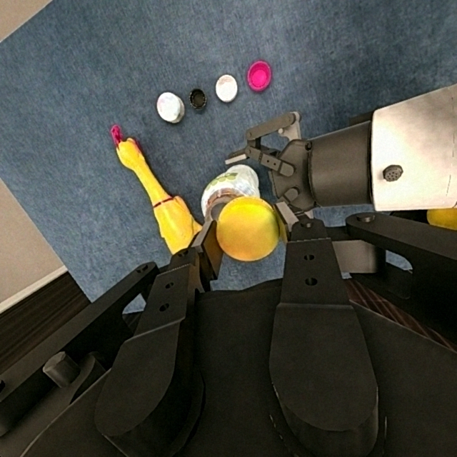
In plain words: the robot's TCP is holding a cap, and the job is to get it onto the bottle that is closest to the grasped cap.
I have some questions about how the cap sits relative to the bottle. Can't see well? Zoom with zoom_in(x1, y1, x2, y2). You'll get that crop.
zoom_in(170, 120, 310, 260)
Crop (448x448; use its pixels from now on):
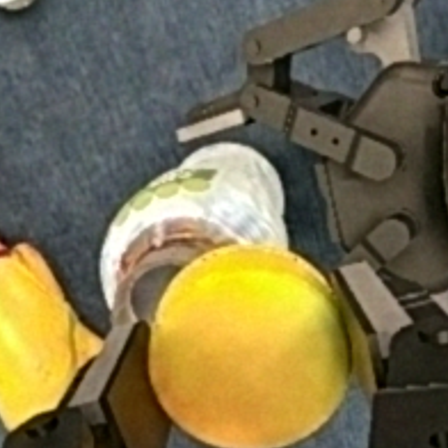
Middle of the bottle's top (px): [171, 320]
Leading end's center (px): [247, 333]
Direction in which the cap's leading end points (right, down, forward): [0.07, -0.40, 0.91]
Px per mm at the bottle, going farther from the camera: 3.5
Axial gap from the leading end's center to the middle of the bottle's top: 26.4 mm
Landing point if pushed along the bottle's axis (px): [253, 295]
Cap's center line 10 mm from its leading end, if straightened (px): [244, 352]
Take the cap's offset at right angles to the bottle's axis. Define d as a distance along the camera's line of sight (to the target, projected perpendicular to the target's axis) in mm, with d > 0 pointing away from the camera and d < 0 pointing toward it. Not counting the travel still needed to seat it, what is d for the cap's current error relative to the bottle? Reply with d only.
-13.7
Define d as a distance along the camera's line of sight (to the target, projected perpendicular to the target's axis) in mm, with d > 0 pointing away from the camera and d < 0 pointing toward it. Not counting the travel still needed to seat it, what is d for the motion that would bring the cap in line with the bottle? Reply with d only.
13.7
